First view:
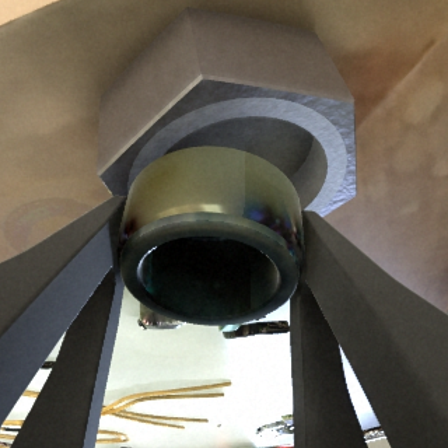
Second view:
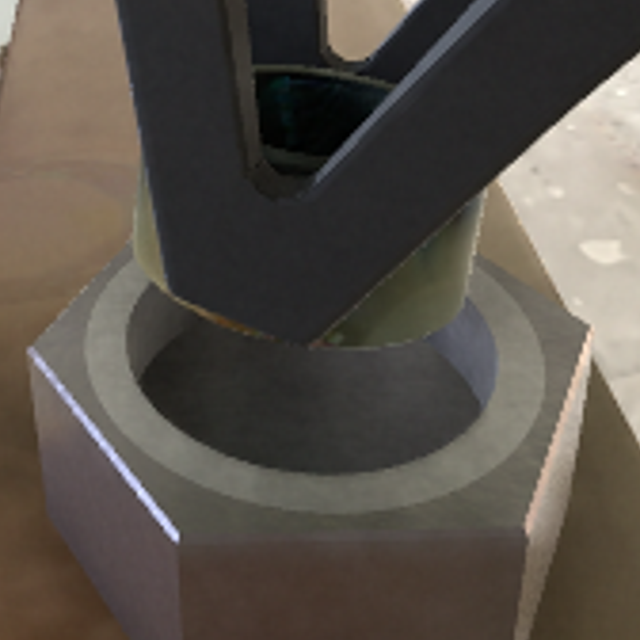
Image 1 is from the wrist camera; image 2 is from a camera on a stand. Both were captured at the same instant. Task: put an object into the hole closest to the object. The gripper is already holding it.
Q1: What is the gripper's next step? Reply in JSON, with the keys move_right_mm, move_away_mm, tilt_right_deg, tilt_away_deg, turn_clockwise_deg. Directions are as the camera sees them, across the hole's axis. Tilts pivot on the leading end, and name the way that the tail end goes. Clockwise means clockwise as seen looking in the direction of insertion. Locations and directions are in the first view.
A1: {"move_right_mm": 6.4, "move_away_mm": -1.1, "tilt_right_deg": 10, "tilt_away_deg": 8, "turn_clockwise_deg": 0}
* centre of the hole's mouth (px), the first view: (240, 185)
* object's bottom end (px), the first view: (213, 211)
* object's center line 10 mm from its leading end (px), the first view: (210, 249)
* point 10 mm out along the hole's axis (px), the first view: (249, 224)
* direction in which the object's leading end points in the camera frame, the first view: [0.05, -0.73, 0.68]
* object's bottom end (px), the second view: (293, 265)
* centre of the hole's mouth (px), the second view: (305, 336)
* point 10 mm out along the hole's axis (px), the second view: (306, 258)
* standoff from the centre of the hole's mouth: 4.3 mm
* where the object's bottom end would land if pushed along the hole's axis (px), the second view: (293, 297)
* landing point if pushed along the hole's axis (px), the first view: (210, 195)
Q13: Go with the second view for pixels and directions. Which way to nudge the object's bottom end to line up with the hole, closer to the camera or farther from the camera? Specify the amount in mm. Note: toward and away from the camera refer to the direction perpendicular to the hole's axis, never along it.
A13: 6.4 mm closer
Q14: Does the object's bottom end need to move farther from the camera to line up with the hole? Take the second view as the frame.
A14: no
